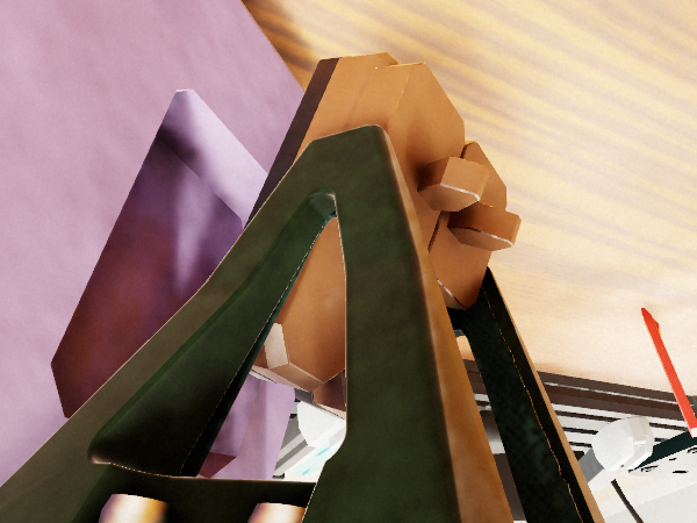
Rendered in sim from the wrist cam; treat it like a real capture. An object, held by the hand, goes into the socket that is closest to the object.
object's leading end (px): (333, 246)
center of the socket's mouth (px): (205, 290)
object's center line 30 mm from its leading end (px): (462, 260)
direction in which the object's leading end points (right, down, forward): [-0.78, -0.10, 0.62]
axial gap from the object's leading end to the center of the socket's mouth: 22.5 mm
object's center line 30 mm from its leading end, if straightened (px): (473, 243)
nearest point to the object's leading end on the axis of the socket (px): (296, 292)
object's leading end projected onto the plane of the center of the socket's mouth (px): (247, 248)

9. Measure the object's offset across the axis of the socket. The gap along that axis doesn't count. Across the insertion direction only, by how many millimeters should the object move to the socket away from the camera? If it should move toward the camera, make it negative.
-13.5 mm

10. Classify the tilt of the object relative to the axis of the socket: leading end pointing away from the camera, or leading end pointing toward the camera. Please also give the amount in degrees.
away, 8.3°

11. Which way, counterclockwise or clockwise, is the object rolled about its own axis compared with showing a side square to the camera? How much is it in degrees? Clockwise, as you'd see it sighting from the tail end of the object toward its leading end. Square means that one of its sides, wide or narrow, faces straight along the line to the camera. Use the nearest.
clockwise, 23.9°

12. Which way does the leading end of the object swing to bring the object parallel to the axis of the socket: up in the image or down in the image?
down

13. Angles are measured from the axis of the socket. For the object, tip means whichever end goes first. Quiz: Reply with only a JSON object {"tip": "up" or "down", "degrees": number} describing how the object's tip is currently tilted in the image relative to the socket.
{"tip": "up", "degrees": 6.1}

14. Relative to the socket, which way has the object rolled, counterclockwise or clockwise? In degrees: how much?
counterclockwise, 3.3°
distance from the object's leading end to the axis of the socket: 16.2 mm
